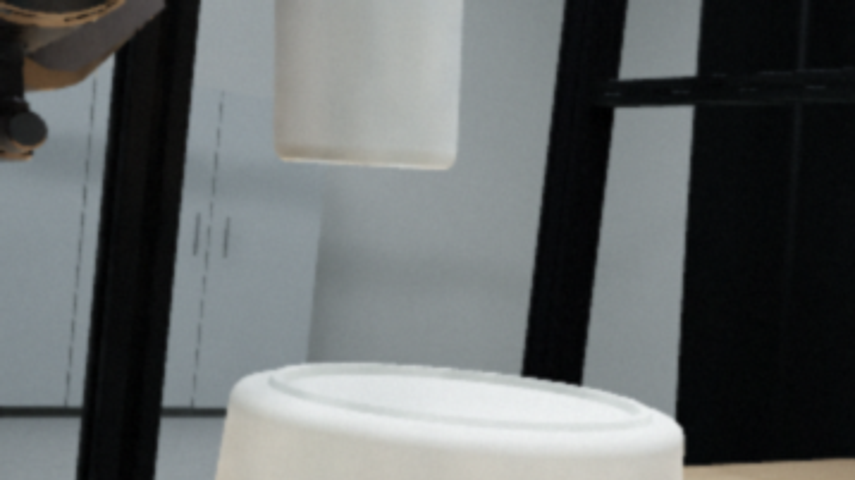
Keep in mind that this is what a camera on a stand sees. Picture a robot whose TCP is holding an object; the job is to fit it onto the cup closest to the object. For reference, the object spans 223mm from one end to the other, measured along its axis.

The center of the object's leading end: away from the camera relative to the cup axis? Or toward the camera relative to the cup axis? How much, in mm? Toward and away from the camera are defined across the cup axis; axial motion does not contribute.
Hard to tell from this view: probably between 11 mm toward and 1 mm away. I'd look again from closer, or from another side.

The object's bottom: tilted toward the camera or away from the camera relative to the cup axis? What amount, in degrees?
Away, 4°

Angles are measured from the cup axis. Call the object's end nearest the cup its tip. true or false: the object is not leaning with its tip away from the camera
false

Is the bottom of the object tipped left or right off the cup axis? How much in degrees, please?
Right, 4°

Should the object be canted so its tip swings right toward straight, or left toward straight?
Left
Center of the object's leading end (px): (365, 165)
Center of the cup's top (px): (464, 400)
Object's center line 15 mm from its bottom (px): (368, 52)
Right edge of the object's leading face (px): (454, 170)
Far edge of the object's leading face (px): (369, 164)
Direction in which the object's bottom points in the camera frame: [-0.06, 0.99, 0.14]
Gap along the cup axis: 32 mm
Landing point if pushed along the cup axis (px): (342, 395)
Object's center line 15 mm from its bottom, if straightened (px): (376, 54)
